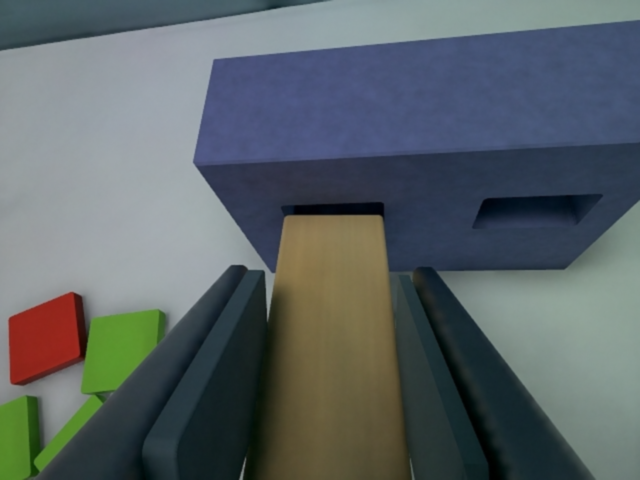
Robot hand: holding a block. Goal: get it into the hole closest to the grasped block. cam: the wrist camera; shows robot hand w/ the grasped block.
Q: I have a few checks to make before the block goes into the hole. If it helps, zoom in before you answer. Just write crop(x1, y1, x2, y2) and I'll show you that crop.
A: crop(170, 100, 540, 470)
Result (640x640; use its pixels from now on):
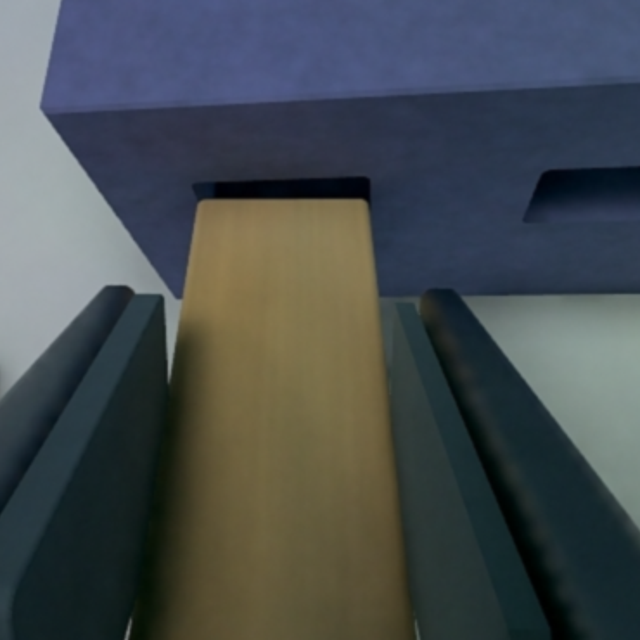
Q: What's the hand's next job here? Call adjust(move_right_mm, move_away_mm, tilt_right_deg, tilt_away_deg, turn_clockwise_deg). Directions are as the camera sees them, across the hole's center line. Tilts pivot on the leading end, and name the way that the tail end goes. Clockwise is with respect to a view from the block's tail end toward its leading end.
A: adjust(0.1, -0.2, 0, 22, -5)
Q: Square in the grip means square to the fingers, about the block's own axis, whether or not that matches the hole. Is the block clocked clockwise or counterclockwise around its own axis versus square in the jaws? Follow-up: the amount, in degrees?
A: 0.4° counterclockwise
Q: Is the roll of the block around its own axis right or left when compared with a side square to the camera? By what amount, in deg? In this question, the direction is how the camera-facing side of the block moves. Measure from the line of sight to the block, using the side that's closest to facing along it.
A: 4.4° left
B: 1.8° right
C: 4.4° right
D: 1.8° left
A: D
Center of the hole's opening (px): (285, 206)
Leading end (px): (283, 234)
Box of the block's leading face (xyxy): [197, 195, 368, 269]
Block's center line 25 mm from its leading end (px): (280, 368)
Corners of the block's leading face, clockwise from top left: (197, 196), (368, 195), (362, 269), (206, 269)
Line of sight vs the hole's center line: 62.4°
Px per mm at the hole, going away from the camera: 3.0
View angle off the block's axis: 42.2°
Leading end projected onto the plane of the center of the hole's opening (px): (284, 206)
